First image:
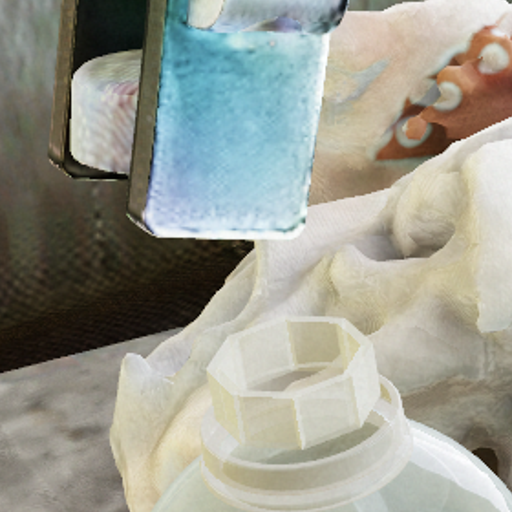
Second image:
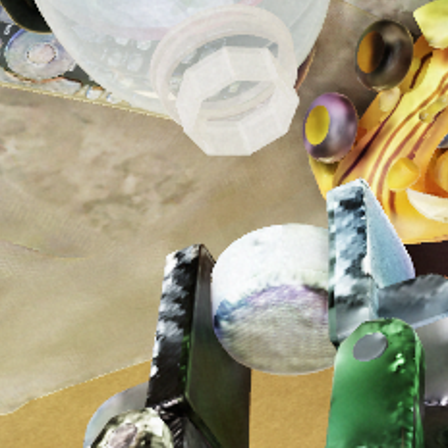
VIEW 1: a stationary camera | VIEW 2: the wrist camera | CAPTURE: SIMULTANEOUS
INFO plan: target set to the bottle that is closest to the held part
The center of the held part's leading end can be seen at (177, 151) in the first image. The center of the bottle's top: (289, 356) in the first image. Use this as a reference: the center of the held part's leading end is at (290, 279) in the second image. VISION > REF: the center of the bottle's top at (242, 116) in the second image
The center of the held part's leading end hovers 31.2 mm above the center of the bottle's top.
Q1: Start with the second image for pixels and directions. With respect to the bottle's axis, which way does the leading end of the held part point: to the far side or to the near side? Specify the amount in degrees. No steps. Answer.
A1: far side, 10°
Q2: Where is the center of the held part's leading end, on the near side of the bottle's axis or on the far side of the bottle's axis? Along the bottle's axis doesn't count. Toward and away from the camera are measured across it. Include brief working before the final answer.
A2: The second image: leading end at (290, 279), bottle at (242, 116)
The first image: leading end at (177, 151), bottle at (289, 356)
Let g be the gap along the axis, d the offset away from the second image's camera, and s the offset to the right in the second image
s ≈ -1.9 mm
In the second image it looks 29.1 mm out along the axis: 0.73 g + 0.68 d = 29.1
In the first image it looks -9.2 mm across the axis (right is positive): -1.0 d + 0.07 s = -9.2
Solving: g = 31.4 mm, d = 9.1 mm
Answer: far side
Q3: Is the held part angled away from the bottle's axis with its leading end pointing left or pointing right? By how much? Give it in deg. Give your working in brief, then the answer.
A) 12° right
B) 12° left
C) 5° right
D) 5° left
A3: Leading end at (290, 279)
10 mm back along its center line: (292, 324)
If it were straight, that would be at (307, 327)
The difference has a component of 13.0 px left
At about 6.13 px/mm, that's 13.0 / 6.13 = 2.1 mm
Its back end leans asin(2.1 / 10) = 12° that way, so its leading end points right
Answer: A
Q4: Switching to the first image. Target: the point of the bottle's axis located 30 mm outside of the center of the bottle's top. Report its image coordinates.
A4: (252, 151)
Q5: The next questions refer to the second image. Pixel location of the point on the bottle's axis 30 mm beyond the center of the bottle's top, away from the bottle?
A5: (288, 241)
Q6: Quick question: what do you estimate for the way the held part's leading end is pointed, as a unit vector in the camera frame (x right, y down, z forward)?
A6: [-0.06, -0.61, 0.79]
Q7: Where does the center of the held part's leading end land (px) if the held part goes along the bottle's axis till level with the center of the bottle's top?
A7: (244, 150)
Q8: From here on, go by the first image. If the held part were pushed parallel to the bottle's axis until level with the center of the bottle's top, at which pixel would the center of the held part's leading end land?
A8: (218, 363)
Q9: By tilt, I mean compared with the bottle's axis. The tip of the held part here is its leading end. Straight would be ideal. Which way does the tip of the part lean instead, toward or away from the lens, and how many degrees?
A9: Toward the lens, 13°
